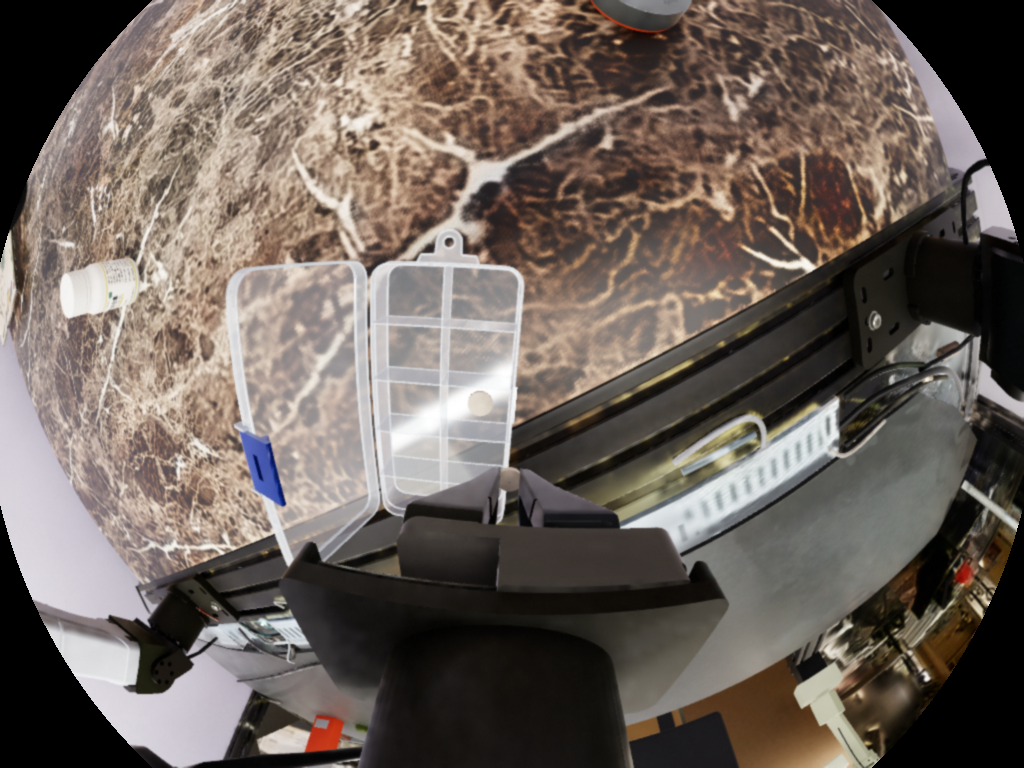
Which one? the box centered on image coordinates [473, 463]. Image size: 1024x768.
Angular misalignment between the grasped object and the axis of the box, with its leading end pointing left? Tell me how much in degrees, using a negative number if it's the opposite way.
0
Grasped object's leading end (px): (509, 476)
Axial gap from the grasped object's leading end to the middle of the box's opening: 1 mm
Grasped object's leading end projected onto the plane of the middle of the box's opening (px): (509, 474)
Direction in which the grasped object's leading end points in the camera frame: [0.00, -0.33, 0.95]
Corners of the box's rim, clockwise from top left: (441, 438), (507, 443), (504, 487), (441, 481)
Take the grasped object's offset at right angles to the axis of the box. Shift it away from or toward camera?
Toward
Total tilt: 1°
